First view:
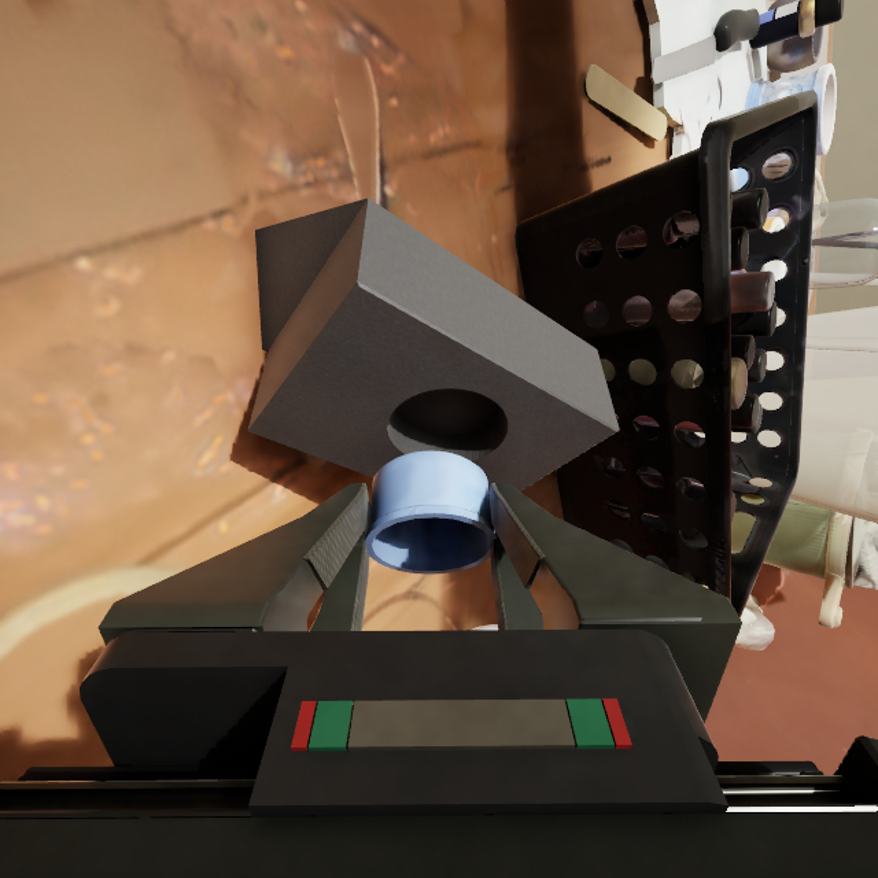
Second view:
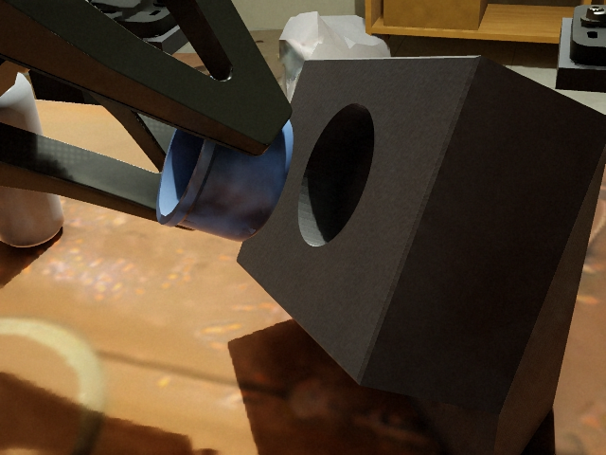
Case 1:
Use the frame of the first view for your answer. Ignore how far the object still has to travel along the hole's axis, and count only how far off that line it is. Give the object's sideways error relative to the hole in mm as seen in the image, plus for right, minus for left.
-5.3 mm
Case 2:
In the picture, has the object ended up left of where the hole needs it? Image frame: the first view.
Yes
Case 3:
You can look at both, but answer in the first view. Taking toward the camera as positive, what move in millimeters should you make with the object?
3.4 mm
